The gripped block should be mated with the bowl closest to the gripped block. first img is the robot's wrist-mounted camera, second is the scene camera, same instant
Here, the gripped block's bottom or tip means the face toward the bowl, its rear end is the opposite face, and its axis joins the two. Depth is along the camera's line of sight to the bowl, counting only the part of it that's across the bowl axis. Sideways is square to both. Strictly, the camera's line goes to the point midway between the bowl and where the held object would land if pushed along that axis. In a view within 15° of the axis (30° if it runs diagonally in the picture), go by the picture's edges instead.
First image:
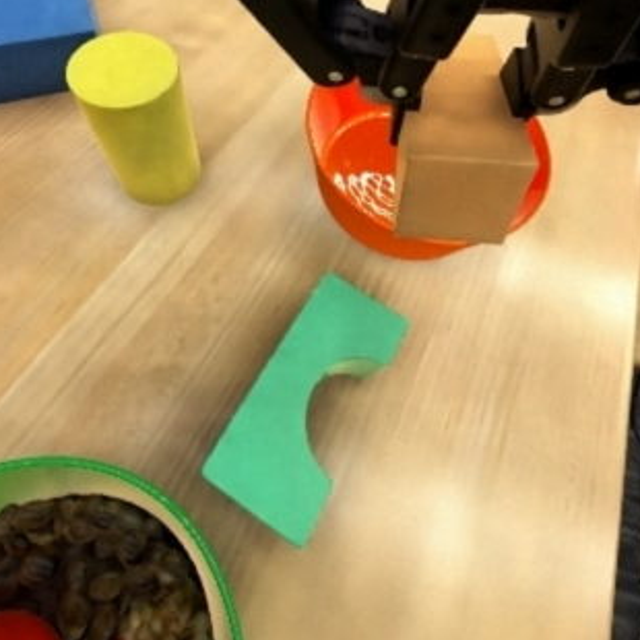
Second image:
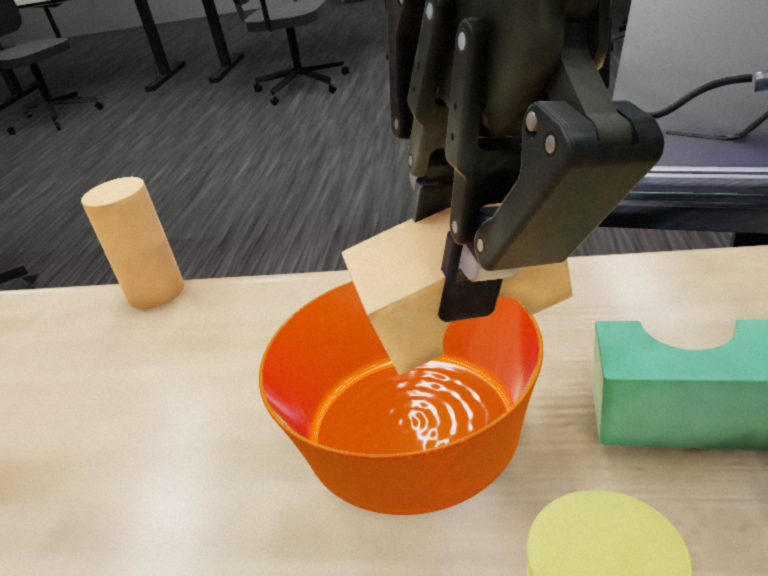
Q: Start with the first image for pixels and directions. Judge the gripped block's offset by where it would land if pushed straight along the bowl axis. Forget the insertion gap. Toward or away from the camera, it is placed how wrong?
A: Too much toward the camera
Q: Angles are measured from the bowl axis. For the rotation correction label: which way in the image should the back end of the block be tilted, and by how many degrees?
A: Right, 13°
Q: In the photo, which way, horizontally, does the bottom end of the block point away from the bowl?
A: Right
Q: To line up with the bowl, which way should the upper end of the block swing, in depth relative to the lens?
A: Toward the lens
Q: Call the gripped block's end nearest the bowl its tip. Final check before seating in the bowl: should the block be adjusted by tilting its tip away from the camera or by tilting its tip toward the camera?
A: It should be adjusted by tilting its tip 7° away from the camera.
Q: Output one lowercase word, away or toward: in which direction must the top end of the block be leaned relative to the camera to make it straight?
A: toward
